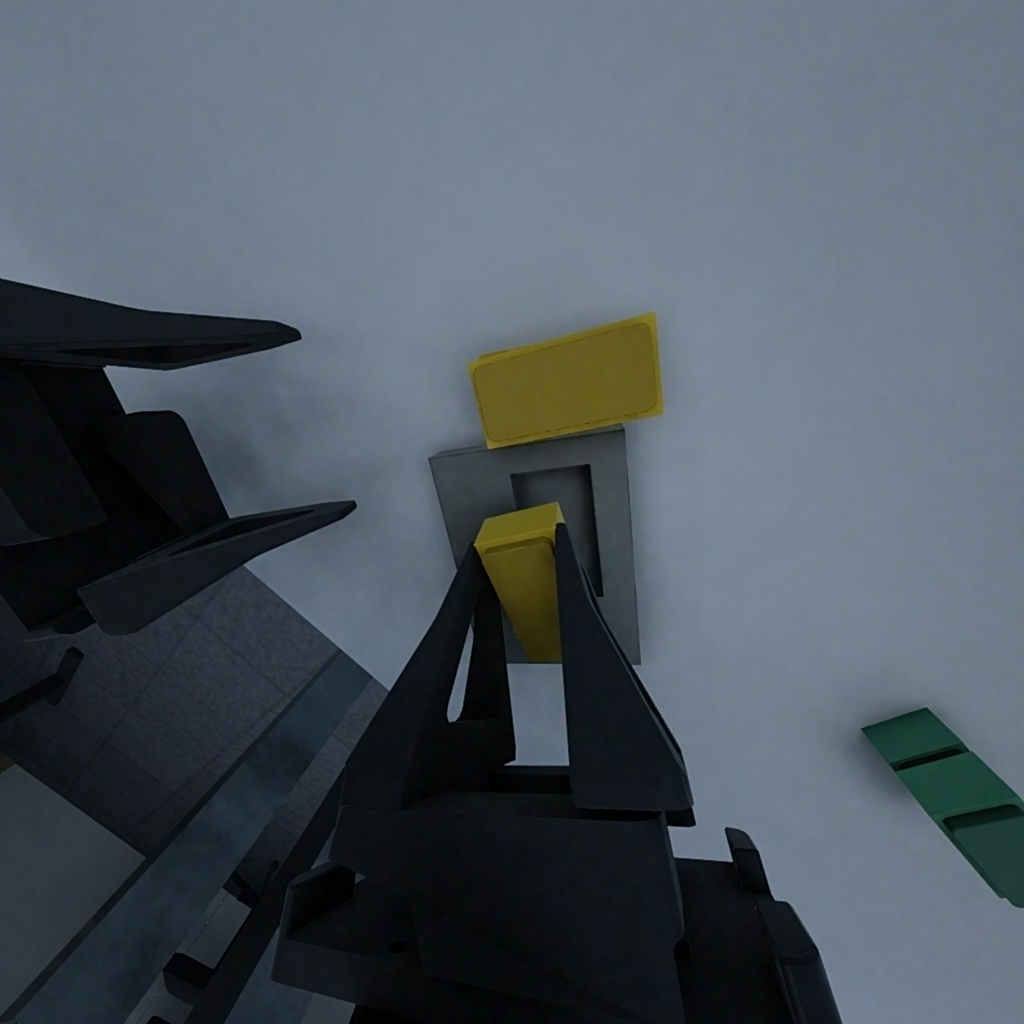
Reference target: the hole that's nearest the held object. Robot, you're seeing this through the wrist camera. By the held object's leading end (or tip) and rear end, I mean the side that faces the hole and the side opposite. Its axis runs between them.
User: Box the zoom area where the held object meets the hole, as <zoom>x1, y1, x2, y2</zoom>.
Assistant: <zoom>400, 420, 660, 680</zoom>
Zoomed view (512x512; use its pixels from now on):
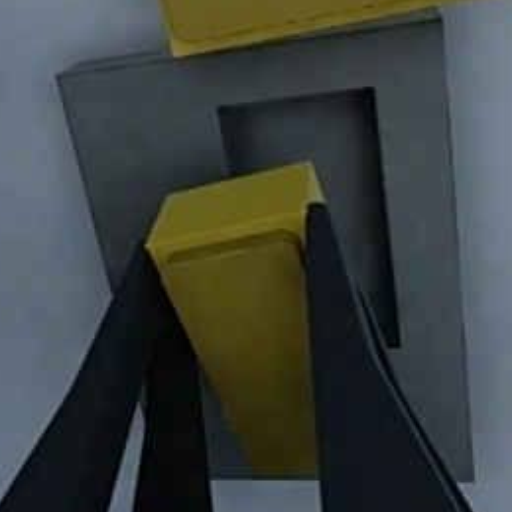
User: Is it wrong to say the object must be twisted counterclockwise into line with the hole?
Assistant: Yes
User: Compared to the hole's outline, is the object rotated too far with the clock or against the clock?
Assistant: against
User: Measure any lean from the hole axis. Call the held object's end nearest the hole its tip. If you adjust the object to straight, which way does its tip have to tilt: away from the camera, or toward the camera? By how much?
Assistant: Away from the camera, 8.2 degrees
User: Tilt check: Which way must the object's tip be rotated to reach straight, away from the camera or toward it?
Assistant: The tip must be rotated 8.2° away from the camera.
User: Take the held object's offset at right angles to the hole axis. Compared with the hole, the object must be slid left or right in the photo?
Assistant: Right
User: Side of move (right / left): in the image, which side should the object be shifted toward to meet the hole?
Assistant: Right
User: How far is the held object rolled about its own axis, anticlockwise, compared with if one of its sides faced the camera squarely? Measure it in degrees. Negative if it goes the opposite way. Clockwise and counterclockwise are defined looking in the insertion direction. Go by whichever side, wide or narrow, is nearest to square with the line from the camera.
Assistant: 23.3
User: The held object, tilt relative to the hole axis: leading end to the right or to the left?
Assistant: left
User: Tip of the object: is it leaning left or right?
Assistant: Left.
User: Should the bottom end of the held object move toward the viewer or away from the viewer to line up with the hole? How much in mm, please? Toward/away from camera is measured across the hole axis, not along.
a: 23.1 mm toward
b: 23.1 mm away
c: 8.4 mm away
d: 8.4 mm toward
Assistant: d
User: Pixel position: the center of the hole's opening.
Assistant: (312, 231)
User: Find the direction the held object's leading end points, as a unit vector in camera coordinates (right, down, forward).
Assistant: [0.16, -0.49, 0.86]
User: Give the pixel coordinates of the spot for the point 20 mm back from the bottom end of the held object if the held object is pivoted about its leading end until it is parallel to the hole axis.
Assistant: (271, 348)
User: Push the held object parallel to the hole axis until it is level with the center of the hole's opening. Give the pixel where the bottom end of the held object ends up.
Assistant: (291, 258)
